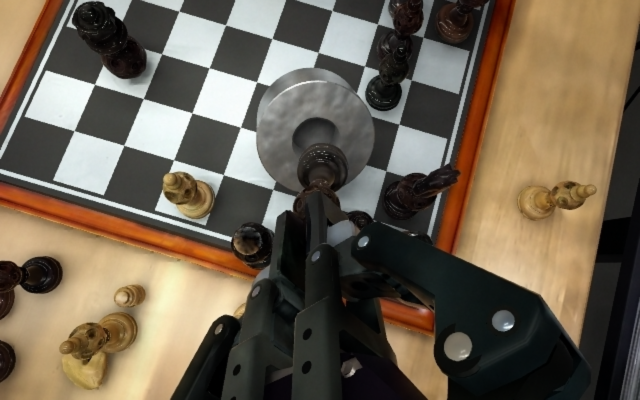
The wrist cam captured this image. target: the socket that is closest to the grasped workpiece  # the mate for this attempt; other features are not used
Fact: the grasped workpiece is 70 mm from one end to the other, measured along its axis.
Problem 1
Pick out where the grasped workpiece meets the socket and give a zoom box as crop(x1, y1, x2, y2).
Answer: crop(250, 70, 380, 200)
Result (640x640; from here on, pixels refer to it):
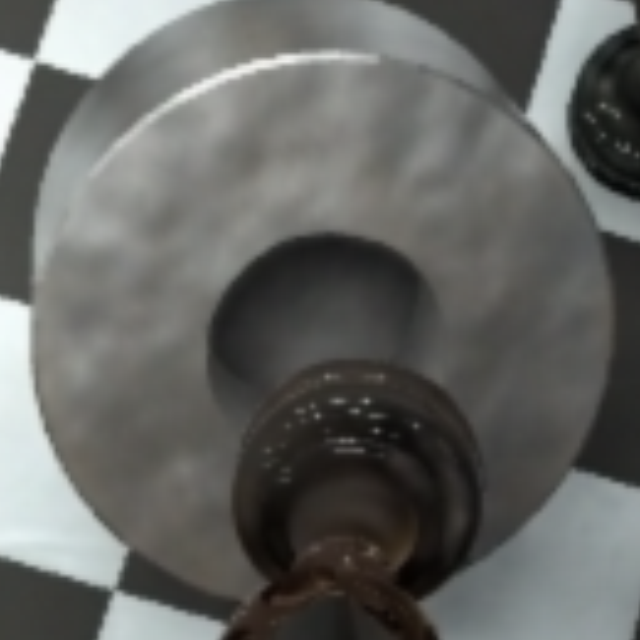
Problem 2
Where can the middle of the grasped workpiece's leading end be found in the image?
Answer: (360,473)
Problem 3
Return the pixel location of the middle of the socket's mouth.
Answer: (328,353)
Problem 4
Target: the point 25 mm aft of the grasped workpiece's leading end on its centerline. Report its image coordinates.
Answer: (348,580)
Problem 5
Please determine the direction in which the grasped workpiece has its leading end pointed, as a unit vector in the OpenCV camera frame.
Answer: [0.06, -0.51, 0.86]
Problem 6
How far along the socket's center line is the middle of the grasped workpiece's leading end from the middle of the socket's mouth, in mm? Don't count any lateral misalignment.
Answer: 28.6 mm
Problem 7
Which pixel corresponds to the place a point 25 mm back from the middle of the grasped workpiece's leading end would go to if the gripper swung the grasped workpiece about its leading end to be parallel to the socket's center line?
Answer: (393,573)
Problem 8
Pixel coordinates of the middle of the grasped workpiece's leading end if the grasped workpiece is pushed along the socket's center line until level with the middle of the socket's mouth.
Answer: (330,380)
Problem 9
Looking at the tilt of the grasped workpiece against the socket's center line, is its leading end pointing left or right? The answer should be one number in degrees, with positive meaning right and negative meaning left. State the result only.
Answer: 11
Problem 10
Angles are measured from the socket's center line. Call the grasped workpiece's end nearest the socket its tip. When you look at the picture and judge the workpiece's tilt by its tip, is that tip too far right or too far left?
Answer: The tip is too far right.
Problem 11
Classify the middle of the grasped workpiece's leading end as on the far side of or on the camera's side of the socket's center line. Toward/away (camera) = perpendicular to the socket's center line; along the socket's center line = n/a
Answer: Far side
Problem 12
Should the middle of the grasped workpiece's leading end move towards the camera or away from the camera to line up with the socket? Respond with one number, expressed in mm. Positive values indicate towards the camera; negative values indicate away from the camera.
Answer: 3.5
